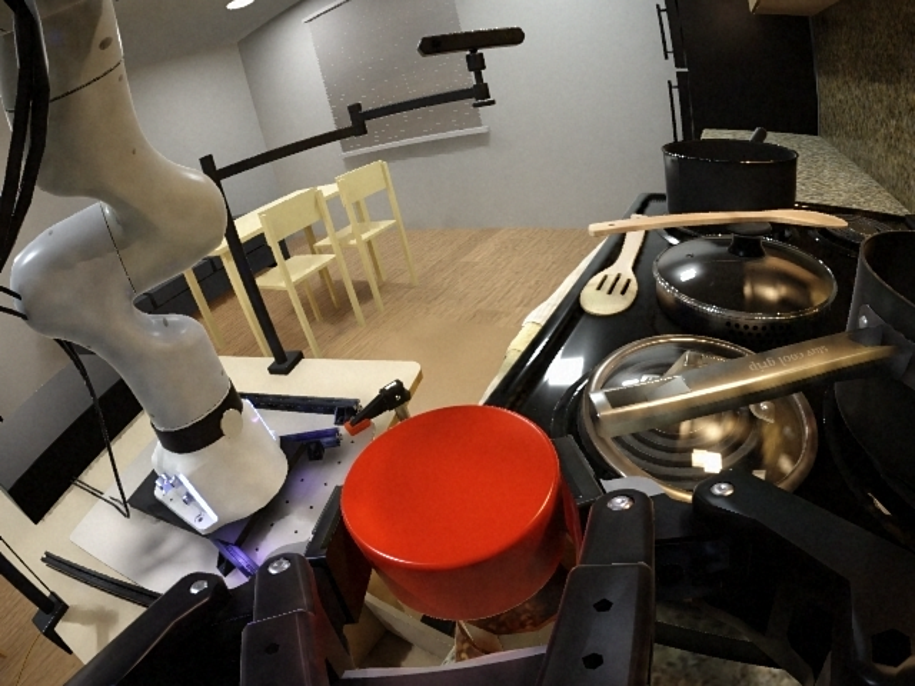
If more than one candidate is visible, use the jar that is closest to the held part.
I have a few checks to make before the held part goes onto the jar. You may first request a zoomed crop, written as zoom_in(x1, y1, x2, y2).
zoom_in(300, 356, 630, 686)
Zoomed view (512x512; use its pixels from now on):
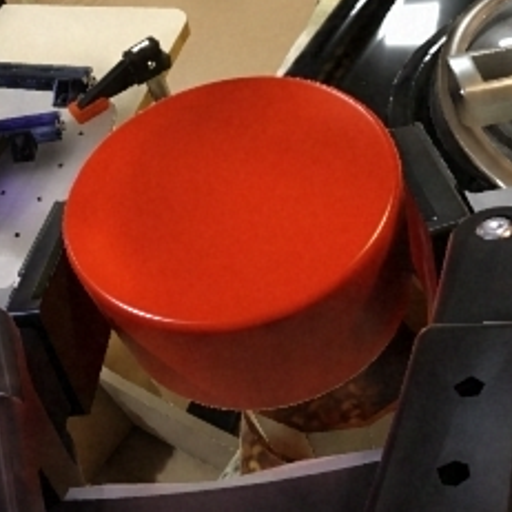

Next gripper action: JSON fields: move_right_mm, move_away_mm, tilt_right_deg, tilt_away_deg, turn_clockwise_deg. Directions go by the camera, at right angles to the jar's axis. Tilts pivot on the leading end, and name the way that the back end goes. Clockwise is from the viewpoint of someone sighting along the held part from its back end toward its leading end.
{"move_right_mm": 10.2, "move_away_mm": 3.4, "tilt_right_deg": 1, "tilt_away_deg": 0, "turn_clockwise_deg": 0}

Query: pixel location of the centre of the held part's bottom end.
(261, 282)

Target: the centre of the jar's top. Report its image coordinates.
(330, 333)

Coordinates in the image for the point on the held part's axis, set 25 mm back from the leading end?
(229, 197)

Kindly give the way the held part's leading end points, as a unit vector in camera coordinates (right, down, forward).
[0.22, 0.83, 0.51]

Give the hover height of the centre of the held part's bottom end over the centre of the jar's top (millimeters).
31.8 mm

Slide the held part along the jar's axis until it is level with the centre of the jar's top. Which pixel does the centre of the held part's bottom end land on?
(289, 359)

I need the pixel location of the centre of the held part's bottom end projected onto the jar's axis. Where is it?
(310, 253)

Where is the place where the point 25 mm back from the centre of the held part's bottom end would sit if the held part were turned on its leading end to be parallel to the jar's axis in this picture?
(231, 196)
